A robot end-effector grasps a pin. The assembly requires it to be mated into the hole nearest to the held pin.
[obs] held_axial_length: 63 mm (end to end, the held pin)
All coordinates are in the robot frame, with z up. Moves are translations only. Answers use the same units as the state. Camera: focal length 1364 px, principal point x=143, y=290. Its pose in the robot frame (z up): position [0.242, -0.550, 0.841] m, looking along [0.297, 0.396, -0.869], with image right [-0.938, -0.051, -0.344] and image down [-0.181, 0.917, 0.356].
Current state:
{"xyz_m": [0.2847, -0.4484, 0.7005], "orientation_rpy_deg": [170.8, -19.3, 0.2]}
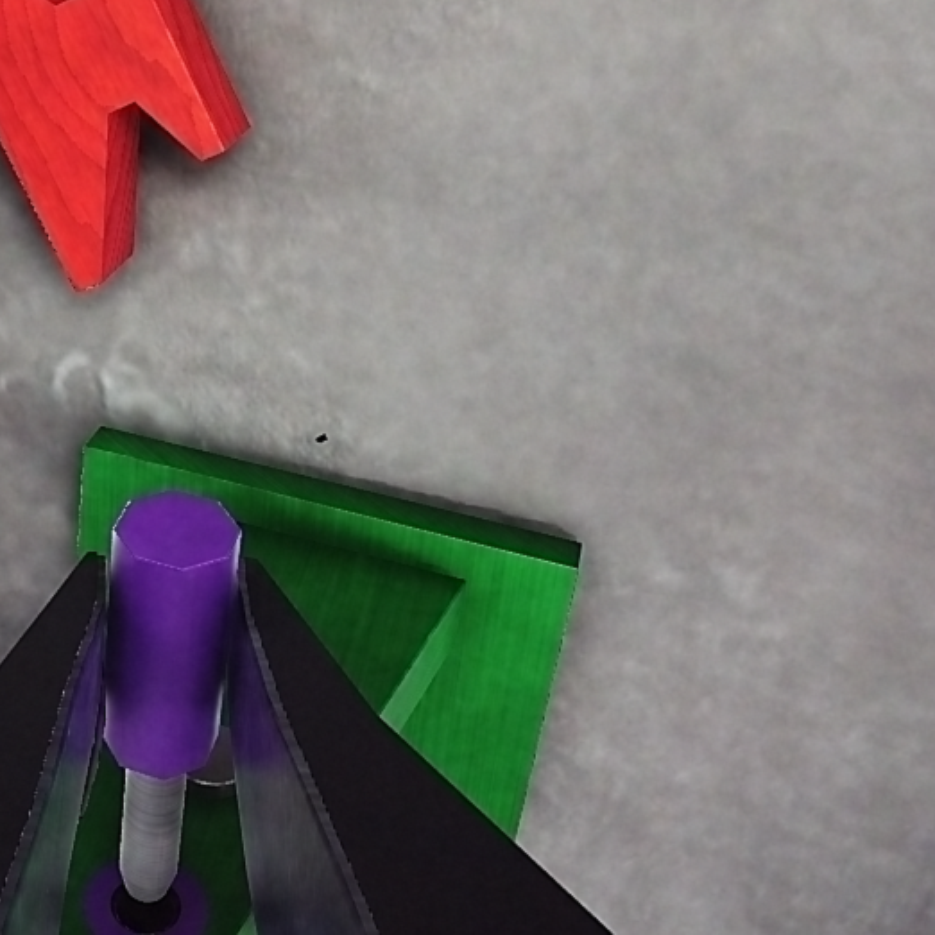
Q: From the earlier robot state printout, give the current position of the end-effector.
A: [0.2847, -0.4484, 0.7005]
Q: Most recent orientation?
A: [170.8, -19.3, 0.2]
